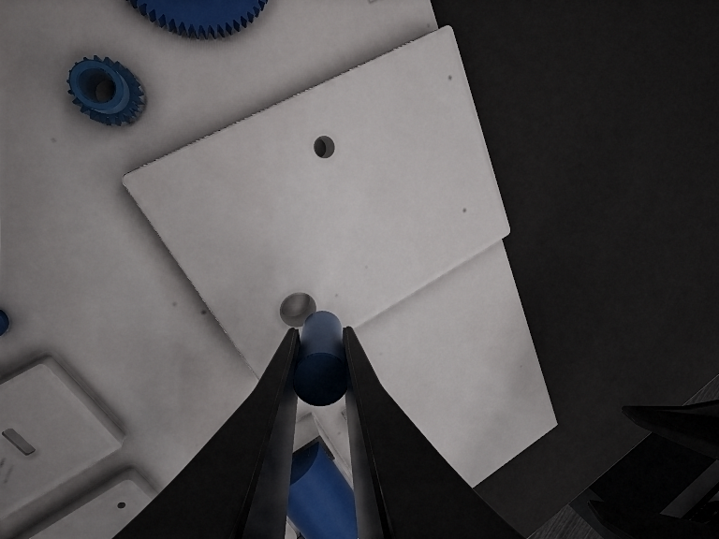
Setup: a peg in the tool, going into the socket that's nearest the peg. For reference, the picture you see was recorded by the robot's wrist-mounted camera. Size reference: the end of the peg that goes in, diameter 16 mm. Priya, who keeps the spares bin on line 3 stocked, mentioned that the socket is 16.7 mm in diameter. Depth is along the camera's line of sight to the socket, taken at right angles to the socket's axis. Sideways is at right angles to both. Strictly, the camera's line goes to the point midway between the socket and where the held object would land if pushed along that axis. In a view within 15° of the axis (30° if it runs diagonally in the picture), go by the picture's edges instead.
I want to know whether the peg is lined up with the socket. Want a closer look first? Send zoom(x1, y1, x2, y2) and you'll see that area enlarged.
zoom(190, 240, 400, 450)
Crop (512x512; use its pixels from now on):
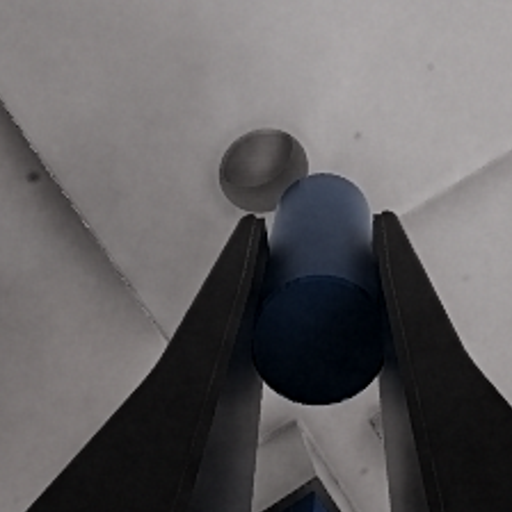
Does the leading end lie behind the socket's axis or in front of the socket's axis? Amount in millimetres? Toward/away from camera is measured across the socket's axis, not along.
behind, 2 mm
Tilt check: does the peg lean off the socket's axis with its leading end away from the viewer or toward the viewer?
away
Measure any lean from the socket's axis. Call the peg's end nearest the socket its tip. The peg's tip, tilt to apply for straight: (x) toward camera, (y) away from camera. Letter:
x
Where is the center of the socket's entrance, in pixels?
(264, 171)
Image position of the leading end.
(323, 218)
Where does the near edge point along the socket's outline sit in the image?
(242, 136)
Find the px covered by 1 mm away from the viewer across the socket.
4.8
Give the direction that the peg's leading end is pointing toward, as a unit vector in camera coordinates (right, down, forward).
[-0.09, -0.14, 0.99]
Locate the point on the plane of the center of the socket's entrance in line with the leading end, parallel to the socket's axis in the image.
(290, 168)
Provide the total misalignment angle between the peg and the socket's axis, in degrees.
16°
